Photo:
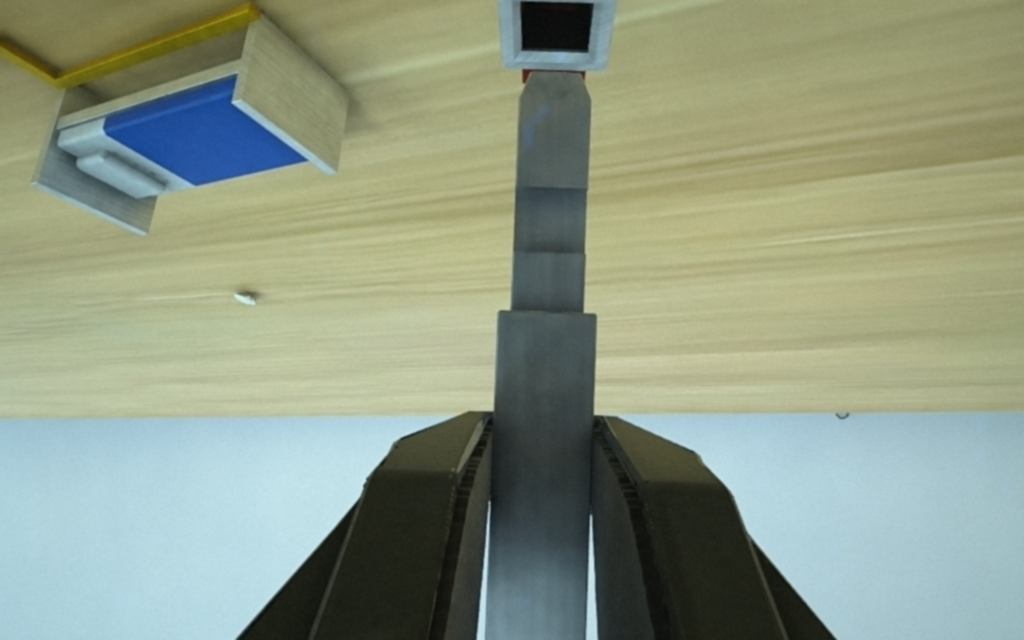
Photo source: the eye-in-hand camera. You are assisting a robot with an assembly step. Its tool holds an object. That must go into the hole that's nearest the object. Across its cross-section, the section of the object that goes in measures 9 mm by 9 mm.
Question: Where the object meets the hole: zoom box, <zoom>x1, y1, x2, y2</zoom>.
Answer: <zoom>390, 0, 730, 340</zoom>
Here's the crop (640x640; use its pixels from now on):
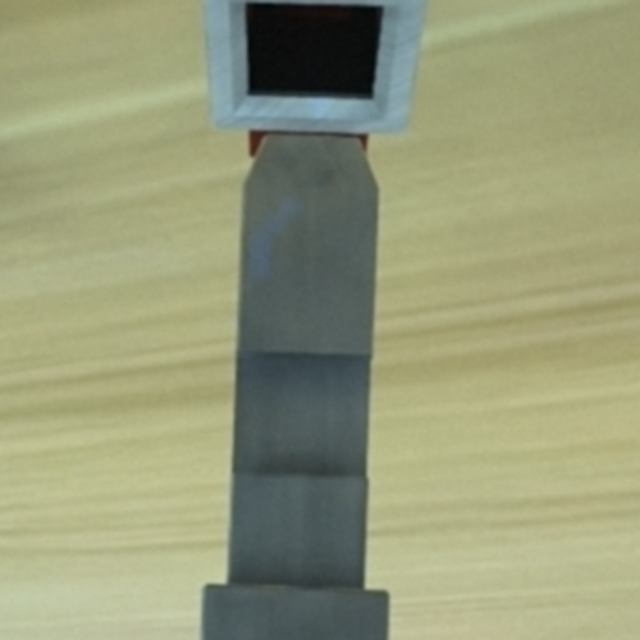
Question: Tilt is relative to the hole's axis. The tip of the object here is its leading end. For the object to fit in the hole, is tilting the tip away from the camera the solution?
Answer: Yes
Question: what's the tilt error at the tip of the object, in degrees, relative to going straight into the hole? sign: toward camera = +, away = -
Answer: +16.0°
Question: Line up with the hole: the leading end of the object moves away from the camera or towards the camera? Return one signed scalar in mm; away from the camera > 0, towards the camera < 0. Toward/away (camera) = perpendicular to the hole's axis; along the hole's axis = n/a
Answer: 0.0
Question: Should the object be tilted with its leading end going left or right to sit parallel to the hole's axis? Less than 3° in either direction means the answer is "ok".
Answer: ok
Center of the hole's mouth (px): x=311, y=63
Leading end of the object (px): x=310, y=151
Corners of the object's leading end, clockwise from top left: x=257, y=128, x=367, y=131, x=359, y=172, x=258, y=169
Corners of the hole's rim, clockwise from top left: x=237, y=7, x=390, y=11, x=378, y=114, x=240, y=110
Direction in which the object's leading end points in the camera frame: [0.04, -1.00, 0.03]
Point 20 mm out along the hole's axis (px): x=299, y=313
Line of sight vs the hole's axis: 49.2°
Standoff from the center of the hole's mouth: 7.3 mm
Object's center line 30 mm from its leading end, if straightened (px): x=290, y=560
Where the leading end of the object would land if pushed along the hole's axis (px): x=314, y=64
